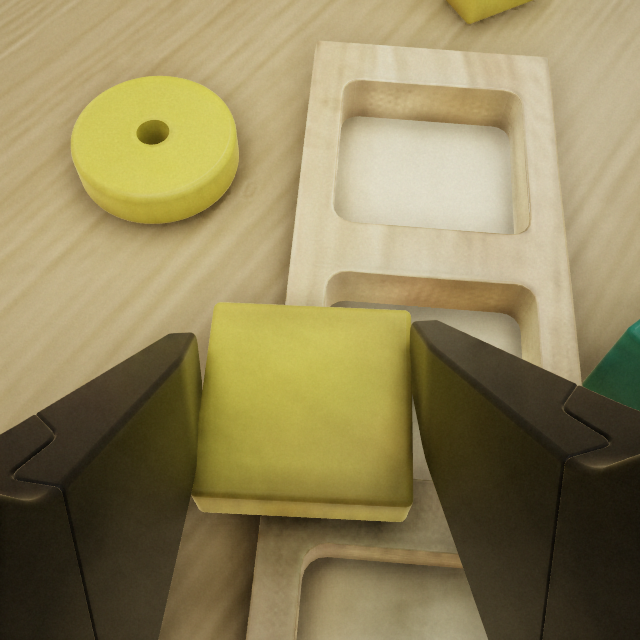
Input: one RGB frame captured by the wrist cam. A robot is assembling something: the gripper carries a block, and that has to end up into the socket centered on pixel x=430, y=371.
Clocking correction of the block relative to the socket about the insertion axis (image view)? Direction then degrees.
CW 2 deg
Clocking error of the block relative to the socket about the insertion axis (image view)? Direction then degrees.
CCW 2 deg
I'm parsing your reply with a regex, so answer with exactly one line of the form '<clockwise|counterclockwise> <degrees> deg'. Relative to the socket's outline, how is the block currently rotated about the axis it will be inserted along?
counterclockwise 2 deg
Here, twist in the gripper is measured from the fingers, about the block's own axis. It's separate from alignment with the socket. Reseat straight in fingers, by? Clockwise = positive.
-6°
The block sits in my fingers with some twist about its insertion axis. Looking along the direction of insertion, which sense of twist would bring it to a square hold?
Counterclockwise
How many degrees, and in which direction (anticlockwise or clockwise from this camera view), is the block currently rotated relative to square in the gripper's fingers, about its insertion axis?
6°, clockwise
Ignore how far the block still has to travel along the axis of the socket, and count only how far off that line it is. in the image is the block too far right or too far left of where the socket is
too far left
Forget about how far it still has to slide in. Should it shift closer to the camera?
No
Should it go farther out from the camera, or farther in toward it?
Farther out from the camera, 16.2 mm.
